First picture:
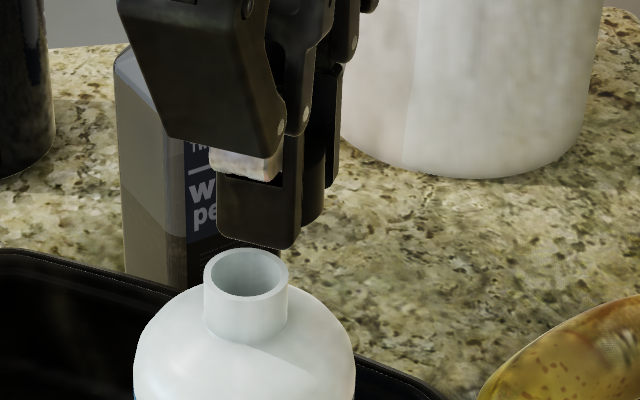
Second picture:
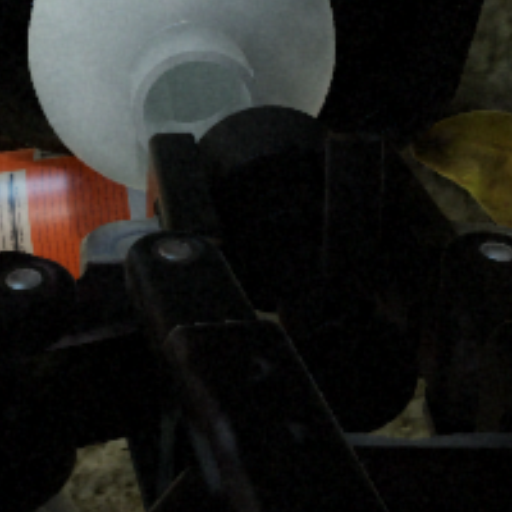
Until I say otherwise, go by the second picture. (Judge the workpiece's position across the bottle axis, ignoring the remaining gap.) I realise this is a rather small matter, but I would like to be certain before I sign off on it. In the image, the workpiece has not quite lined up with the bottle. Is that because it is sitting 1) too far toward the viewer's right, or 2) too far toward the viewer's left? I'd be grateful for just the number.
1

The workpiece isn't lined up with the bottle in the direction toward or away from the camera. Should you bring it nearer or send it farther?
Nearer

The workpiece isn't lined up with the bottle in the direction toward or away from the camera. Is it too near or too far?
Too far

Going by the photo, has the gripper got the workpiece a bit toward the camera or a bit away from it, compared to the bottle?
A bit away from the camera, 7.7 mm.
